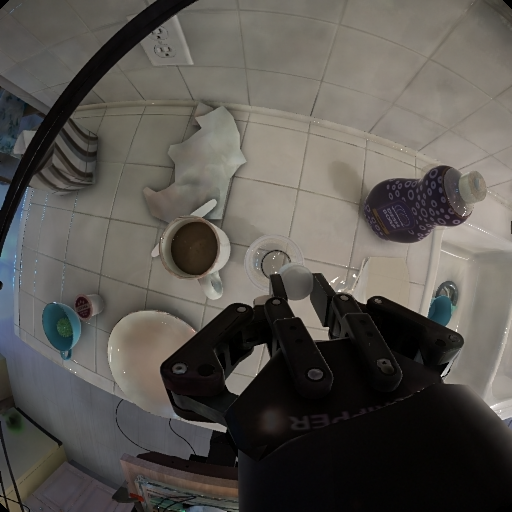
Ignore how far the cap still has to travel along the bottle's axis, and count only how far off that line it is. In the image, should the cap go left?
Yes

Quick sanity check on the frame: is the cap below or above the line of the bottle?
Below

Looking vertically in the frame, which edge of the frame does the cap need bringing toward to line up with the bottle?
The top edge
